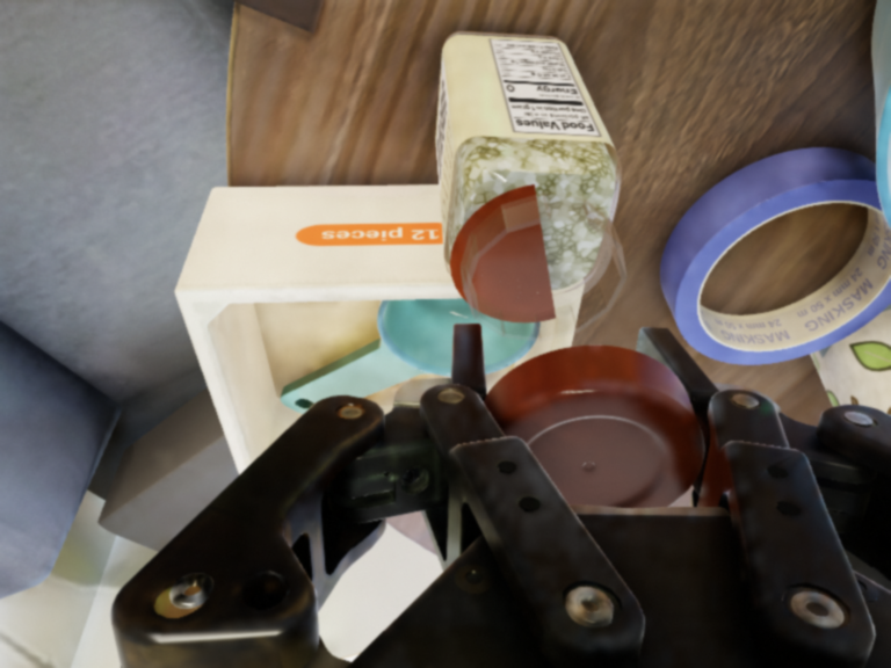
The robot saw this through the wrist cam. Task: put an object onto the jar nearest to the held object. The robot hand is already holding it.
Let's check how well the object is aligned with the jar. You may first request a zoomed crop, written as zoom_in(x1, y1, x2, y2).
zoom_in(360, 90, 860, 590)
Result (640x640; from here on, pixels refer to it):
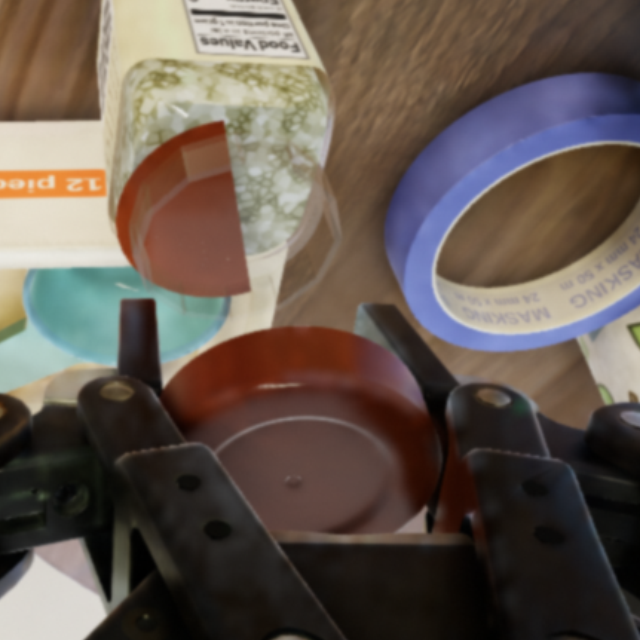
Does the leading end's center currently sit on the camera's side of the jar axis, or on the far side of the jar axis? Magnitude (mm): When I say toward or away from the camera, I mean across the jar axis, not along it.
10.4 mm to the far side
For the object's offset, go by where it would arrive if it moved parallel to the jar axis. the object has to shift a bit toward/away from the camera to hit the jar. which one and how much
toward, 10.4 mm
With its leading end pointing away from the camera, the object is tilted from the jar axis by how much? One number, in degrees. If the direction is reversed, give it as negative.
+7.4
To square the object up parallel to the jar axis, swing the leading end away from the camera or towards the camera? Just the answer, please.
towards
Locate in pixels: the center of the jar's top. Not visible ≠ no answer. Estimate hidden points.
(236, 248)
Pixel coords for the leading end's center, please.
(282, 429)
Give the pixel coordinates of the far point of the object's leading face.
(303, 512)
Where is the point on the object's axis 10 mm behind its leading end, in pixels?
(292, 475)
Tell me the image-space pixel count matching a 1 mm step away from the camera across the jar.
4.0
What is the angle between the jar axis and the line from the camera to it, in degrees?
41.9
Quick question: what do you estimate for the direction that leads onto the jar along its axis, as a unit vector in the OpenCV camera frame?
[-0.06, -0.70, 0.71]
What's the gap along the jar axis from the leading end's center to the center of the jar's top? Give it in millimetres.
34.5 mm
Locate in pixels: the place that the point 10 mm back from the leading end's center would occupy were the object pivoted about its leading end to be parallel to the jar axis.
(295, 480)
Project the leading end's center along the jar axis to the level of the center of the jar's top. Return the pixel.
(246, 286)
